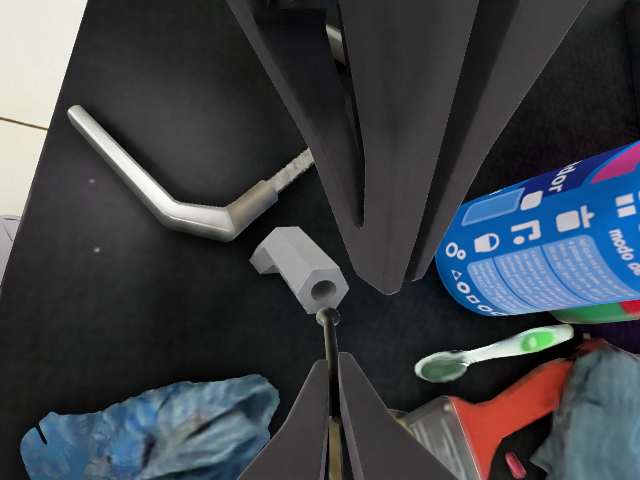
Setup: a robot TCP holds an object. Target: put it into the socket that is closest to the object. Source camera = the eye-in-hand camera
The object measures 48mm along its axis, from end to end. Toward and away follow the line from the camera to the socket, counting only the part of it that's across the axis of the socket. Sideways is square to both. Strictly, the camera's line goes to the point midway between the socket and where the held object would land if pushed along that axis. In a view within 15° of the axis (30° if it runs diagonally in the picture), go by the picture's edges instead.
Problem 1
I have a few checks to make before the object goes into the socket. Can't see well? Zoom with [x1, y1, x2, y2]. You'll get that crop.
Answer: [300, 250, 430, 380]
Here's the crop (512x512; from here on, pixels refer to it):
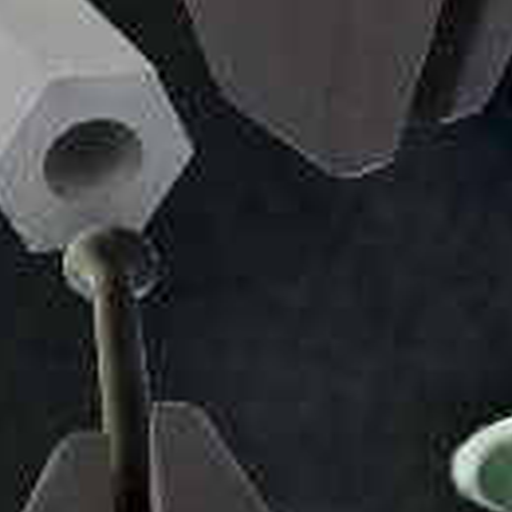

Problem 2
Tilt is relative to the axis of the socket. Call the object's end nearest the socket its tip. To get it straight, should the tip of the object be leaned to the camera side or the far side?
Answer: Lean it 13.6° to the camera side.

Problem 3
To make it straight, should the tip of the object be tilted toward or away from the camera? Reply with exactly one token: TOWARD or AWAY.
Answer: TOWARD

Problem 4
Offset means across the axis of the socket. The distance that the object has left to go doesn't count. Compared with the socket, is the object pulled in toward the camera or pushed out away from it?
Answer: Pushed out

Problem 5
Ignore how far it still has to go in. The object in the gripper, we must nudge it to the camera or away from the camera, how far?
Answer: To the camera, 7.0 mm.

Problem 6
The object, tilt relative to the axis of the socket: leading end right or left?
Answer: right

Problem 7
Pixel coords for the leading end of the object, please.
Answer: [110, 258]

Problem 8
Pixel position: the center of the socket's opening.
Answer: [94, 162]

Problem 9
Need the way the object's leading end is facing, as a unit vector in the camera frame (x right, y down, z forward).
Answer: [0.00, -0.34, 0.94]

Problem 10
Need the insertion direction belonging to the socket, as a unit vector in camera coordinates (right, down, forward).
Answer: [-0.37, -0.34, 0.86]

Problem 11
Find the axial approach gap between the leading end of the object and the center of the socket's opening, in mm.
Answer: 2.8 mm

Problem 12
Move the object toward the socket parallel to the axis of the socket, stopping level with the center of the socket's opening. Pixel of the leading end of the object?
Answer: [98, 243]

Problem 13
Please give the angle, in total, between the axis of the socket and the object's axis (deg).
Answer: 21.4°
